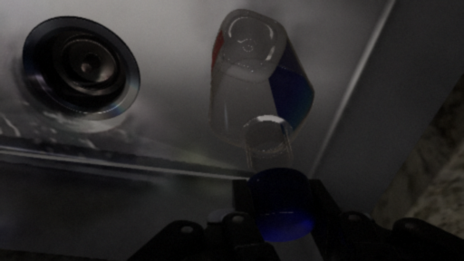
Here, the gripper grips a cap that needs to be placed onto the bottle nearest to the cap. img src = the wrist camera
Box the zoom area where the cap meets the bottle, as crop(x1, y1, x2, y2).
crop(200, 90, 340, 230)
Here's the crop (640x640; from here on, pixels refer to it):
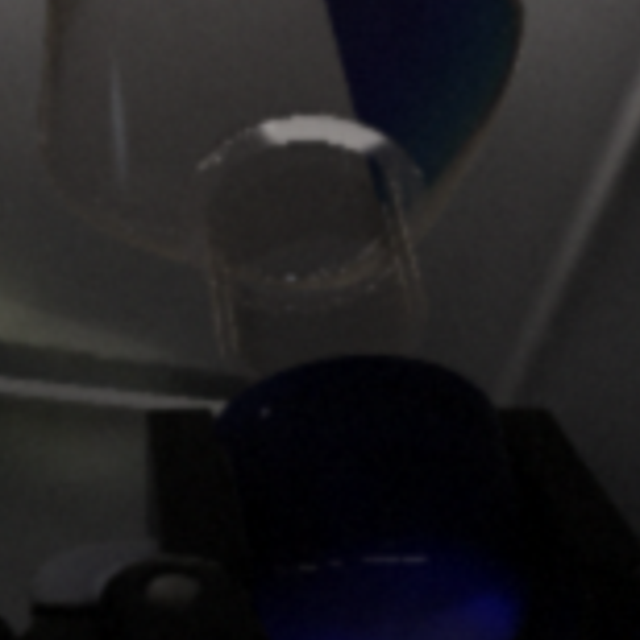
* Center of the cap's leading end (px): x=351, y=443
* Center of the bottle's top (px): x=320, y=321
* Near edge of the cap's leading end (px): x=333, y=355
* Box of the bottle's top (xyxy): [213, 236, 427, 400]
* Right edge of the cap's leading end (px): x=500, y=423
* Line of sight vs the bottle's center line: 41°
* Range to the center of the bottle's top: 18.4 cm
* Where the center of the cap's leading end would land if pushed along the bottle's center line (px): x=324, y=308
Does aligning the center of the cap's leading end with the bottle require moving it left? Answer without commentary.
Yes
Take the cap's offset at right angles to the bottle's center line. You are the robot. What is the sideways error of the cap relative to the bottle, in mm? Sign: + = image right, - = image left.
+0.8 mm
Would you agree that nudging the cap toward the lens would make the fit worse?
Yes
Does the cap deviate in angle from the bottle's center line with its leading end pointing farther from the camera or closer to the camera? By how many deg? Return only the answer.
Closer, 10°
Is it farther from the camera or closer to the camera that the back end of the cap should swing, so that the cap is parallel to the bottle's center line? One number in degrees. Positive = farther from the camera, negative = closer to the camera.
-10
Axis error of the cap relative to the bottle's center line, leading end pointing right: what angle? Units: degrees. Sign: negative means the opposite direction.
3
